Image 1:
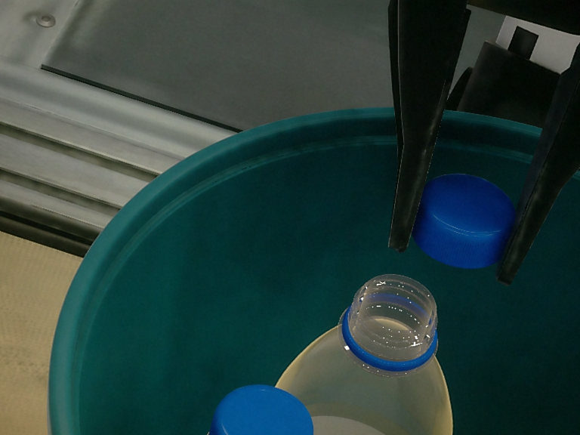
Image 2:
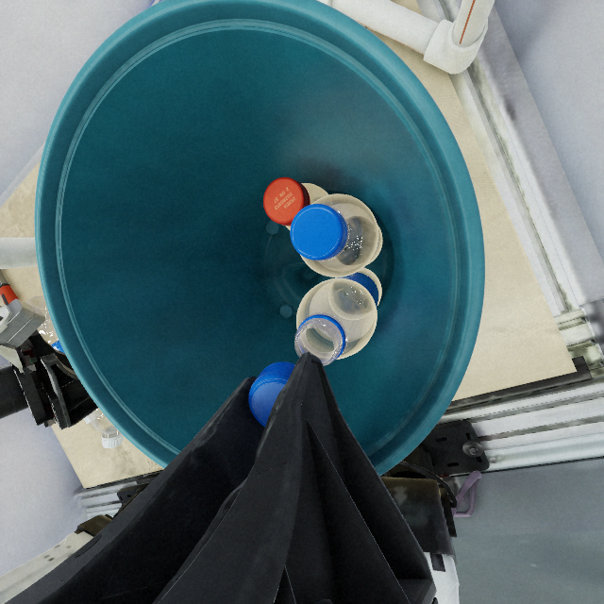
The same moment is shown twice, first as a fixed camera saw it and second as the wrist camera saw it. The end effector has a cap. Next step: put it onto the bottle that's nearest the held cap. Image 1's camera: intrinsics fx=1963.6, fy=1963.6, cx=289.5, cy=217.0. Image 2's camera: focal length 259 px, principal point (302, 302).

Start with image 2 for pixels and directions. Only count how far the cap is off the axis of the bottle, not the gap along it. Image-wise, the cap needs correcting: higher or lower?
Higher

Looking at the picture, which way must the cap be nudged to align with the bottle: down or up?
Up

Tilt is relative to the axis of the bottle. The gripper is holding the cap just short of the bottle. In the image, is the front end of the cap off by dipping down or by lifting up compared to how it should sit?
up

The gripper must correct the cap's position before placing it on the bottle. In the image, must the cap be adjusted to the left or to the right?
To the right

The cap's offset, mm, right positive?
-6.2 mm
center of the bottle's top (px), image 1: (398, 303)
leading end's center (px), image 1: (459, 234)
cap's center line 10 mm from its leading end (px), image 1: (466, 210)
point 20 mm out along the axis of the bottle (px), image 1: (411, 259)
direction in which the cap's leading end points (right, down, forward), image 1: [-0.16, 0.74, 0.65]
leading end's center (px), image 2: (287, 390)
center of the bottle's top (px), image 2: (314, 346)
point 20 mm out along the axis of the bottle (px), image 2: (304, 360)
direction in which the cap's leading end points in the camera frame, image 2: [0.25, -0.24, 0.94]
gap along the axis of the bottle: 27.8 mm
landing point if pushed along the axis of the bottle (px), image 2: (304, 366)
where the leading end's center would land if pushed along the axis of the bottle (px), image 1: (438, 295)

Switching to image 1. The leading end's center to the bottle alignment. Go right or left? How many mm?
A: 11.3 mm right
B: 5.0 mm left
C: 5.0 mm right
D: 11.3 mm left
D

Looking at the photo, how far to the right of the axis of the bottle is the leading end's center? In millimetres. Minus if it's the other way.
11.3
